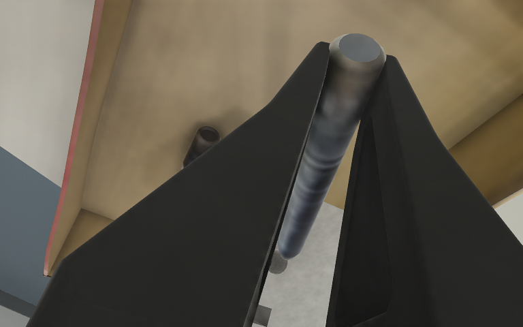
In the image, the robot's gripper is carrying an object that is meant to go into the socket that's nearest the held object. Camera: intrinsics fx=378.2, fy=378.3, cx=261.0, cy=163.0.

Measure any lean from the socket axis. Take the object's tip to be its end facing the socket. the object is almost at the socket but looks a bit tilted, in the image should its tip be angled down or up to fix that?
its tip should be angled up.
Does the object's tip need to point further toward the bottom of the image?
No
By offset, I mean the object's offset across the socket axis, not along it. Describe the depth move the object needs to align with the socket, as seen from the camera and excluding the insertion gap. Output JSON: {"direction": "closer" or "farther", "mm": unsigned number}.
{"direction": "closer", "mm": 2}
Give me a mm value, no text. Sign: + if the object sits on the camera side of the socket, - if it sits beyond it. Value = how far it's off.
-2
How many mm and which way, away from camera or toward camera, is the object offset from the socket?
2 mm away from the camera.
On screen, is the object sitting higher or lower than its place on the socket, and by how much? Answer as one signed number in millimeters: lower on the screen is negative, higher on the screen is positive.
+4 mm
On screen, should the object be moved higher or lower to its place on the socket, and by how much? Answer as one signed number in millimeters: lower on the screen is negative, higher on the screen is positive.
-4 mm
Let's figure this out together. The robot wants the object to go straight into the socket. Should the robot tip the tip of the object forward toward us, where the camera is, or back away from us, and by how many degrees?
Forward toward us, 19.9 degrees.
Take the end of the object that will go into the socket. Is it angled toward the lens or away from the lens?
Away from the lens
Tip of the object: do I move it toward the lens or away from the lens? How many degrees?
Toward the lens, 19.9°
